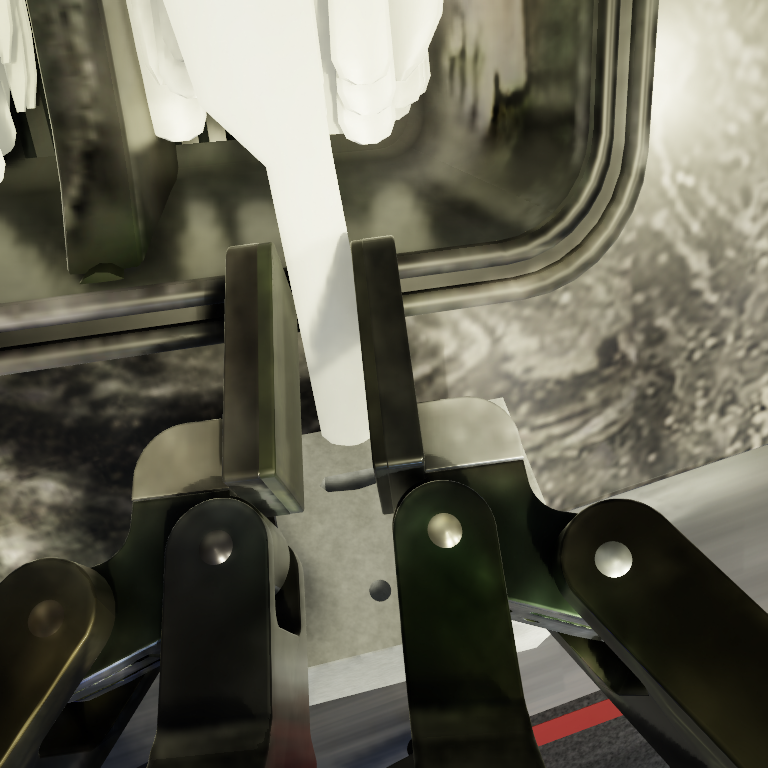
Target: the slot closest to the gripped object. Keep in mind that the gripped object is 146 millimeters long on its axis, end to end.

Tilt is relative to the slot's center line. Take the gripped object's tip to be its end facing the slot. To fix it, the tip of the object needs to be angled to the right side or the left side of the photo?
It needs to be angled to the left side.

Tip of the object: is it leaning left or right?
Right.

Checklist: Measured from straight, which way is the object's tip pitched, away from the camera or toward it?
The tip is pitched 5° toward the camera.

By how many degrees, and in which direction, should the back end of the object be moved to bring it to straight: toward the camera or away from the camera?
5°, toward the camera

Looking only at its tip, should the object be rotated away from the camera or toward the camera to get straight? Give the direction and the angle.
Away from the camera, 5°
